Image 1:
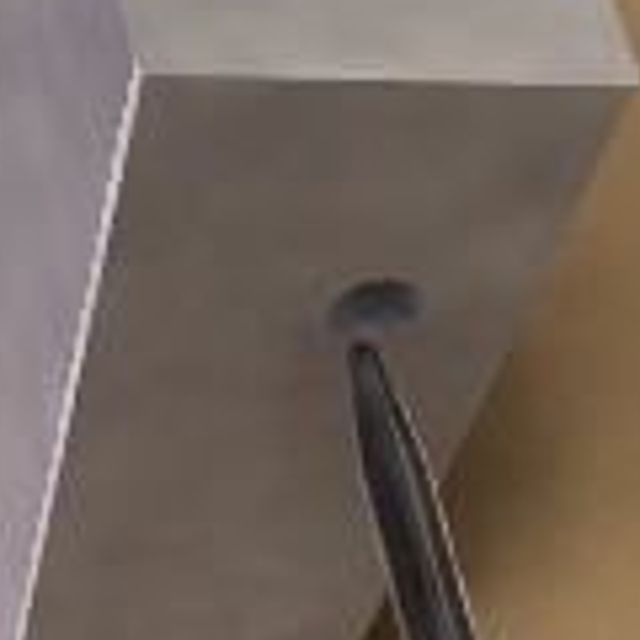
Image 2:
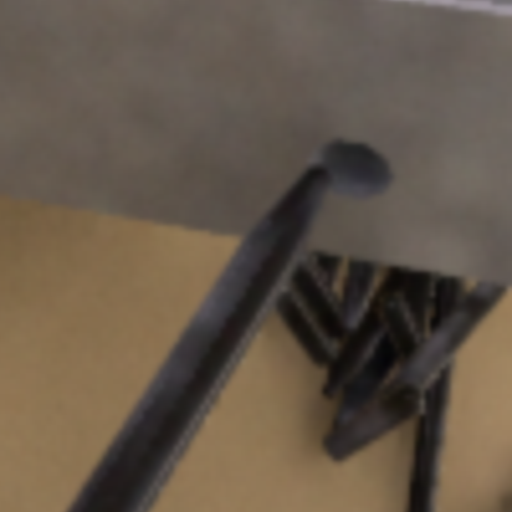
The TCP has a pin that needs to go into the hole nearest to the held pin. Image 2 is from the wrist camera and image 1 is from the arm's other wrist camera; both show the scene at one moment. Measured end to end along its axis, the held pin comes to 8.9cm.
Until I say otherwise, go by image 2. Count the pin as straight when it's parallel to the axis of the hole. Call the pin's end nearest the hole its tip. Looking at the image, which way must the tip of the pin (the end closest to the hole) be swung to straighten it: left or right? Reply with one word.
left
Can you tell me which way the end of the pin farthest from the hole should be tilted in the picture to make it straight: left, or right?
Right
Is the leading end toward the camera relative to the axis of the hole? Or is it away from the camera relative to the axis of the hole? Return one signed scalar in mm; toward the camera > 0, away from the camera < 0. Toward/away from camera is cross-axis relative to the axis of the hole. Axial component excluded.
0.7
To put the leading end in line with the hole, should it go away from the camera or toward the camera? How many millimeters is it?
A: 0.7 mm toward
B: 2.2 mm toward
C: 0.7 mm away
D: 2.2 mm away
C
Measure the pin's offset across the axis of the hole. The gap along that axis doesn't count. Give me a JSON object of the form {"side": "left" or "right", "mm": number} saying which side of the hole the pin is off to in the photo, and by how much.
{"side": "left", "mm": 2.2}
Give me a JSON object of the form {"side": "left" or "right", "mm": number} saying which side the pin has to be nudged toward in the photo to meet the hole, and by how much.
{"side": "right", "mm": 2.2}
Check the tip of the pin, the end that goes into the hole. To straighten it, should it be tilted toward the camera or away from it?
Away from it
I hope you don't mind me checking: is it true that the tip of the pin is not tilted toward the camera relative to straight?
No
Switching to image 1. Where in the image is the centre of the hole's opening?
[376, 310]
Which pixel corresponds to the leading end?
[358, 343]
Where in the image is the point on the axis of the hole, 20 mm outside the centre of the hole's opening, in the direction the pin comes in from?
[448, 556]
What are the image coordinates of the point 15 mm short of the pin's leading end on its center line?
[414, 546]
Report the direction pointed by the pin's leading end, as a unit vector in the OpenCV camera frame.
[-0.27, -0.96, 0.10]
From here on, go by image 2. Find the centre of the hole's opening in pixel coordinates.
[350, 170]
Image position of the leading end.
[323, 169]
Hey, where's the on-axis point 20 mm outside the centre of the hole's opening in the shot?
[294, 380]
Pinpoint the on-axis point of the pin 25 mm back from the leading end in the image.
[159, 431]
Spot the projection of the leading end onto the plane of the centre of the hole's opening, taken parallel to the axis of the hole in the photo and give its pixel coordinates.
[326, 157]
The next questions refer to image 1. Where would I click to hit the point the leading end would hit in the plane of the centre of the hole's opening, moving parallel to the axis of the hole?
[354, 328]
